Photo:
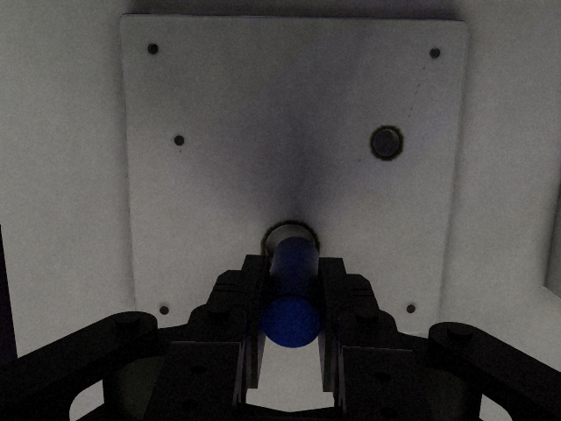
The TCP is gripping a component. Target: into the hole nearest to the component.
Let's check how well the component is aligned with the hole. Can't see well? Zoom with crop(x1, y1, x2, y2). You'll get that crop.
crop(210, 180, 390, 360)
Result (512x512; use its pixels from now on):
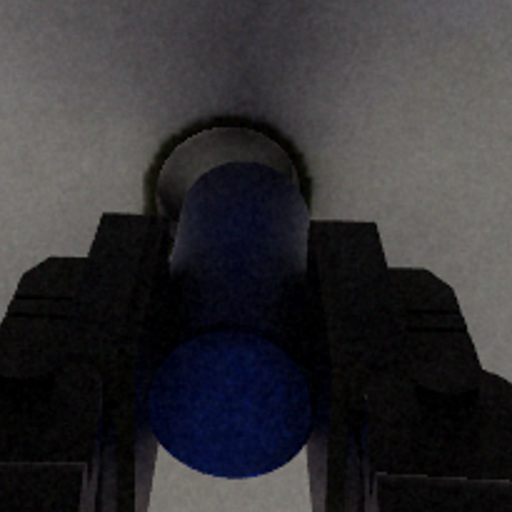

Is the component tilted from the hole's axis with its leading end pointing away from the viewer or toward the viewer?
Away

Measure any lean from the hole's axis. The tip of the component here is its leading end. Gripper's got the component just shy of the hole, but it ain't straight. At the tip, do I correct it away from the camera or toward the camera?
Toward

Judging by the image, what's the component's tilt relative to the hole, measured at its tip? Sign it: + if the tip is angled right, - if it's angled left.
5°

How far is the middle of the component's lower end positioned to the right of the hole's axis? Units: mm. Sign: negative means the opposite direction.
+1.5

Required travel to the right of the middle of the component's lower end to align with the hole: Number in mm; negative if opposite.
-1.5

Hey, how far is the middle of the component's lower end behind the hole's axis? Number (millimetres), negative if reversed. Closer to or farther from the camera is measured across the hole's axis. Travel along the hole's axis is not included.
+2.4

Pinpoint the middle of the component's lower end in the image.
[245, 221]

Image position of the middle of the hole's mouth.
[227, 196]

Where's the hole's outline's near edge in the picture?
[214, 128]

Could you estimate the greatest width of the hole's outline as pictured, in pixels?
145 px

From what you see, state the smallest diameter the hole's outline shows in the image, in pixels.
134 px

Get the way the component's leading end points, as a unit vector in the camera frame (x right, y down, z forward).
[0.05, -0.25, 0.97]

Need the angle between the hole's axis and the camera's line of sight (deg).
20°

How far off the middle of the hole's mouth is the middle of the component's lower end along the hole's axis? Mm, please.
3.4 mm

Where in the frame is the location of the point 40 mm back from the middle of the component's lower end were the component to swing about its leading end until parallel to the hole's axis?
[274, 367]

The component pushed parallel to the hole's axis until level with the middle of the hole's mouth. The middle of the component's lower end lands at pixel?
[243, 211]

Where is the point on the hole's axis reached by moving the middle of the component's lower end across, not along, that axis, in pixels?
[229, 205]
